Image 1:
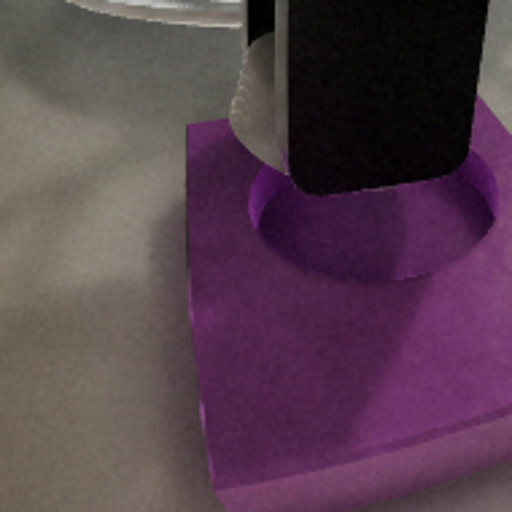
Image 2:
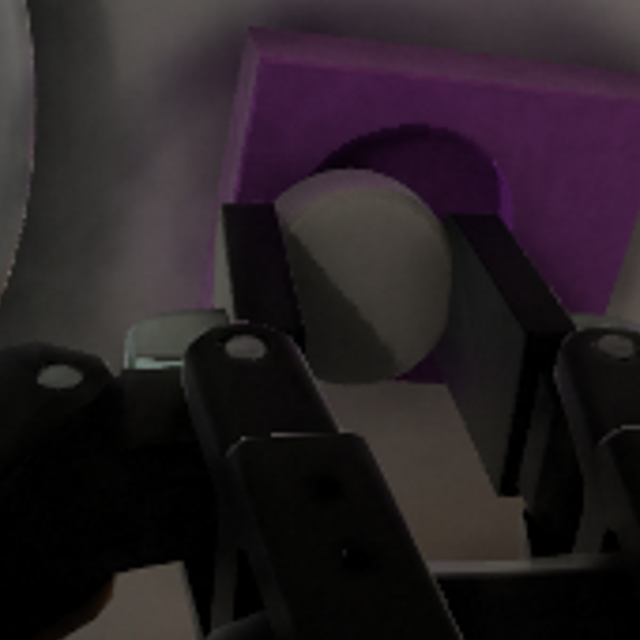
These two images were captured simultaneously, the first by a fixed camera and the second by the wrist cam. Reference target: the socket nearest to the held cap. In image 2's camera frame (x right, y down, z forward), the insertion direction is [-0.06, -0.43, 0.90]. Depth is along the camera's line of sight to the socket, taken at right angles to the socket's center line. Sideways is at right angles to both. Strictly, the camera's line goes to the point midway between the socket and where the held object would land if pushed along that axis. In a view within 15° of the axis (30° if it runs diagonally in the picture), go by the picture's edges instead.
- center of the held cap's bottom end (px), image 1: (330, 132)
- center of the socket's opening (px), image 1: (373, 189)
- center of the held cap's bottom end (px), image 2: (345, 271)
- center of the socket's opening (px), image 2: (399, 234)
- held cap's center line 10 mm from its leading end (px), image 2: (362, 289)
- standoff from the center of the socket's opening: 4.7 mm
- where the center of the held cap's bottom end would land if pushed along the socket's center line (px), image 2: (338, 254)
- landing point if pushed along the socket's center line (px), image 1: (332, 159)
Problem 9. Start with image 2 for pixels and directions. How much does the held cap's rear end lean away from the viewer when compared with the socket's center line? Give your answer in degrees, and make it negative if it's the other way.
-15
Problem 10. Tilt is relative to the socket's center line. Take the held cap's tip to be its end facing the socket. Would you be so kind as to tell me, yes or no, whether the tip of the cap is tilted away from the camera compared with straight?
Yes
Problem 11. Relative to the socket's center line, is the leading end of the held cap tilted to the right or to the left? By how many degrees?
8 degrees left
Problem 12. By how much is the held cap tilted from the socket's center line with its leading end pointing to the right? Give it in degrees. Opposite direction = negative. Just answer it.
-8
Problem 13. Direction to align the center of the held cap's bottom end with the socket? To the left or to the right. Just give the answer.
right
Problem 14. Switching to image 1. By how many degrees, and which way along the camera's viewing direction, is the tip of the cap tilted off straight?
5° toward the camera
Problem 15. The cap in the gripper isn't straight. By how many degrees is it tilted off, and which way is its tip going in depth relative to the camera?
5°, tip toward the camera
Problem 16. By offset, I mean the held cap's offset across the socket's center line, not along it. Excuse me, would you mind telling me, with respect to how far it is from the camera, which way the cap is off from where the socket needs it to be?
Too far from the camera
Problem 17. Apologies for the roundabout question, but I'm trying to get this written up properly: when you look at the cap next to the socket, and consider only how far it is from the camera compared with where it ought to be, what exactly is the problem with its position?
It's too far from the camera
